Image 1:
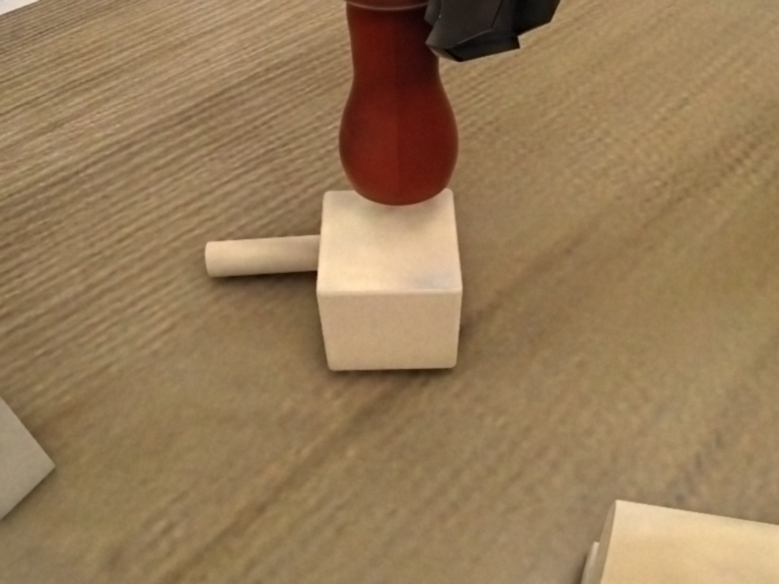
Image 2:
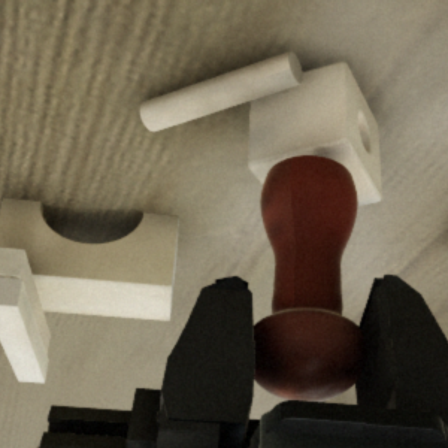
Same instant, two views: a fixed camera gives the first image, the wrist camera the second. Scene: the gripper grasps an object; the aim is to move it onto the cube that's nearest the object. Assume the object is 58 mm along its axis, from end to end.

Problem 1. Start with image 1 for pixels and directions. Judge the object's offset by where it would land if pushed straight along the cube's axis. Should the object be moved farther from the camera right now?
No
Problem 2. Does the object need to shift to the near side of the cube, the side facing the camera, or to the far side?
near
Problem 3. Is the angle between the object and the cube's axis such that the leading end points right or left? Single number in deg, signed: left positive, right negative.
-0.8
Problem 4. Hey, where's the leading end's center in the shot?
(399, 172)
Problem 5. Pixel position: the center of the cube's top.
(388, 233)
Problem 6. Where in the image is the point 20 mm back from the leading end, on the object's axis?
(396, 89)
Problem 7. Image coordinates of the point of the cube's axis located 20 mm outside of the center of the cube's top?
(385, 156)
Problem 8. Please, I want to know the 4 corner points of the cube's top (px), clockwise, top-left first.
(323, 188), (452, 185), (463, 285), (315, 289)
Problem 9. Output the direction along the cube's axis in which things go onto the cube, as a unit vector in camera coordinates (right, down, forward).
[0.02, 0.66, 0.75]
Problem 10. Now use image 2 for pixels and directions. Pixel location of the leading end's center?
(309, 180)
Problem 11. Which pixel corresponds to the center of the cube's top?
(317, 186)
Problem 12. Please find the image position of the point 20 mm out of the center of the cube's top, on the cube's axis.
(317, 248)
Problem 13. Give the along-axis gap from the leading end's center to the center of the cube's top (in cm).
0.66 cm
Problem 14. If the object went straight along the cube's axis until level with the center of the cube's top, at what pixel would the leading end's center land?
(309, 159)
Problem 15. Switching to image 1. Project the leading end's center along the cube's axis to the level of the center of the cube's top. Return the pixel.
(400, 195)
